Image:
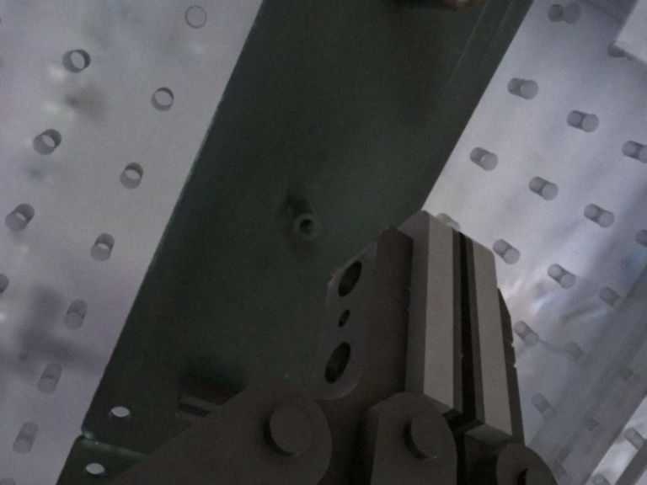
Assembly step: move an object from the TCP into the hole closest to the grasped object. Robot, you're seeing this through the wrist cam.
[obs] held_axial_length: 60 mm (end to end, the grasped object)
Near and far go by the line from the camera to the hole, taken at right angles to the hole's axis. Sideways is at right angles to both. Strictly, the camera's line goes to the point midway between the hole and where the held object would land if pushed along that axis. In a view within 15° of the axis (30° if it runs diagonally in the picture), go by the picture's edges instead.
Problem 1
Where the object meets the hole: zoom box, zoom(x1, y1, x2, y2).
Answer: zoom(270, 180, 370, 280)
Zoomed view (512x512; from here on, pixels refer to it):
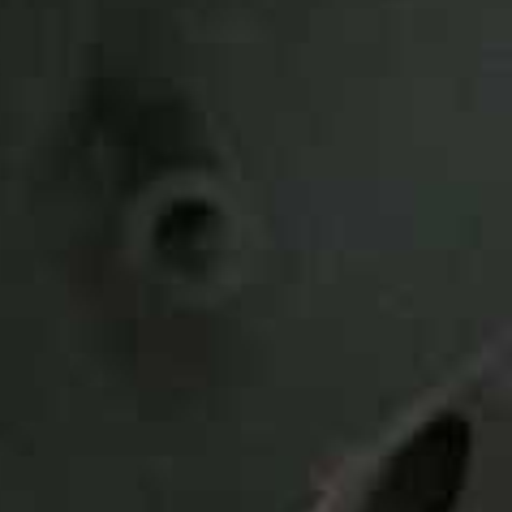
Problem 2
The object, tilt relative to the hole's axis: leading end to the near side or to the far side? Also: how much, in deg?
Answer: Hard to tell from this view: somewhere between 9° to the near side and 56° to the far side. I'd look again from closer, or from another side.
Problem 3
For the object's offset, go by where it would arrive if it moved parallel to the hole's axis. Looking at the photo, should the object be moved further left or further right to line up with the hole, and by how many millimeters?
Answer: Further left, 1.7 mm
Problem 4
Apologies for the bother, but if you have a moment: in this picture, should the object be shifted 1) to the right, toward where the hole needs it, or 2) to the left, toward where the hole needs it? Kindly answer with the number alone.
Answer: 2
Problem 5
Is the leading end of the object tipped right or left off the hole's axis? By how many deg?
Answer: Hard to tell from this view: somewhere between 53° left and 12° right. I'd look again from closer, or from another side.
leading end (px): (331, 463)
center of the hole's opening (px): (191, 237)
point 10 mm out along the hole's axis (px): (218, 297)
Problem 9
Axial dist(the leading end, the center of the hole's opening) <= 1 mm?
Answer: no
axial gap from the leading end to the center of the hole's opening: 34.4 mm
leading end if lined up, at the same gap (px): (297, 476)
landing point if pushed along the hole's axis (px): (218, 226)
